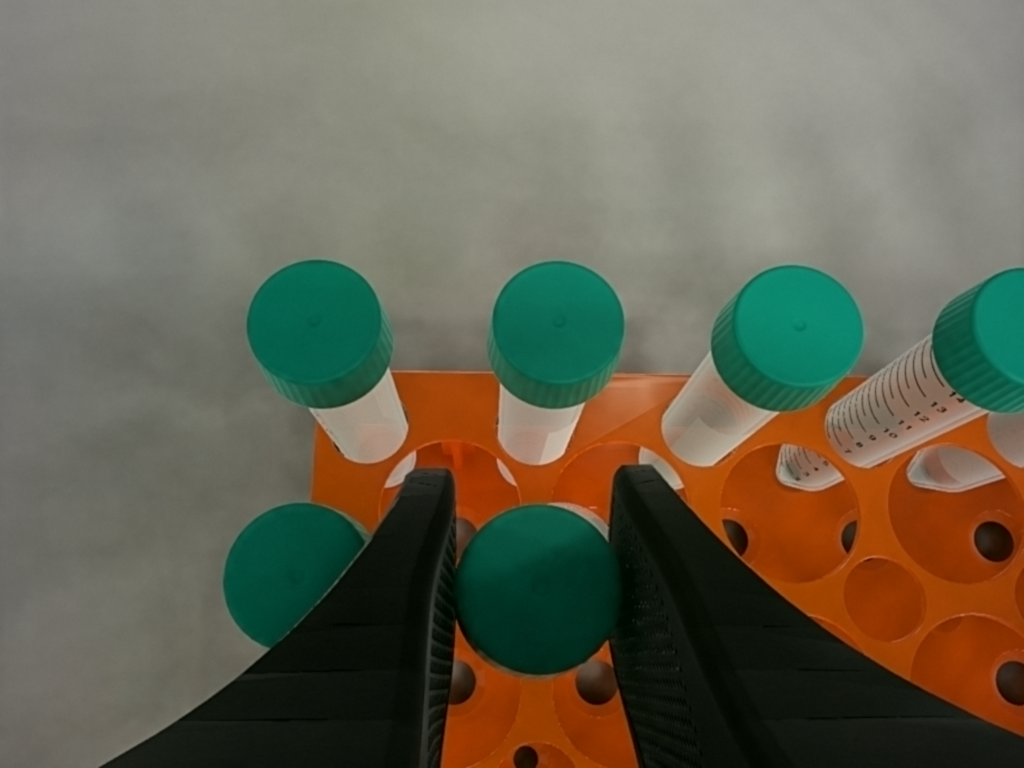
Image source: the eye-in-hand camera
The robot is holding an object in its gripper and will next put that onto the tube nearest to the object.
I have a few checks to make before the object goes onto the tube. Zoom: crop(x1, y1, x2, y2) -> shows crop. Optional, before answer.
crop(360, 398, 730, 768)
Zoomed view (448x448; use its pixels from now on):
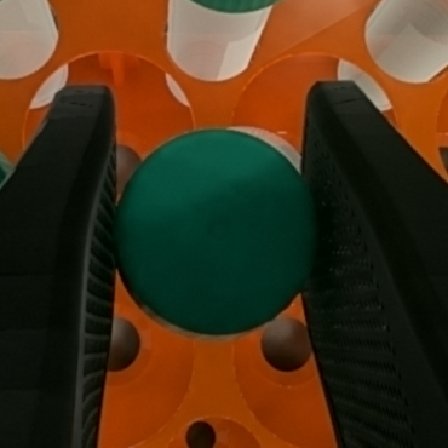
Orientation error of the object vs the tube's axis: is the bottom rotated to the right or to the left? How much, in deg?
0 deg
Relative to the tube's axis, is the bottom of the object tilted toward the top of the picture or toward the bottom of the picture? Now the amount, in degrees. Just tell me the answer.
0 deg
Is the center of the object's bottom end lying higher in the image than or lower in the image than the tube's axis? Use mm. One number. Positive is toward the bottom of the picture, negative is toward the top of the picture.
4
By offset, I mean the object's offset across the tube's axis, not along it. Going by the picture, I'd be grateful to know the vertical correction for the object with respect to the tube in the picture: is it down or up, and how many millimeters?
Up, 4 mm
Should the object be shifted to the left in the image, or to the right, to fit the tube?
It should be shifted to the right.
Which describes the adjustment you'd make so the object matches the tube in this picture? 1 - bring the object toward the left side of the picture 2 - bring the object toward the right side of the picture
2
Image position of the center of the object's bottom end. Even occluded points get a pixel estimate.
(211, 235)
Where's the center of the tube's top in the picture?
(243, 198)
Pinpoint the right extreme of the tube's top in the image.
(316, 198)
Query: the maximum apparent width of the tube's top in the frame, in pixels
148
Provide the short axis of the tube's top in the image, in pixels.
143
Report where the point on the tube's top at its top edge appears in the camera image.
(242, 125)
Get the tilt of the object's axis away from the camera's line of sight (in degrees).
5
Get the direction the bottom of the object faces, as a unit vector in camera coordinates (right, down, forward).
[-0.02, 0.29, 0.96]
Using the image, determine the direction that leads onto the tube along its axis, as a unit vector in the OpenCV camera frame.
[-0.03, 0.29, 0.96]
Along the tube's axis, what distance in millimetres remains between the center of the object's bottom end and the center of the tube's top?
Hard to tell when looking along the axis: roughly 0 to 12 mm. A look from the side would settle it.
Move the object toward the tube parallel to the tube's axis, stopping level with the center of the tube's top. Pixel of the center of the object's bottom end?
(209, 238)
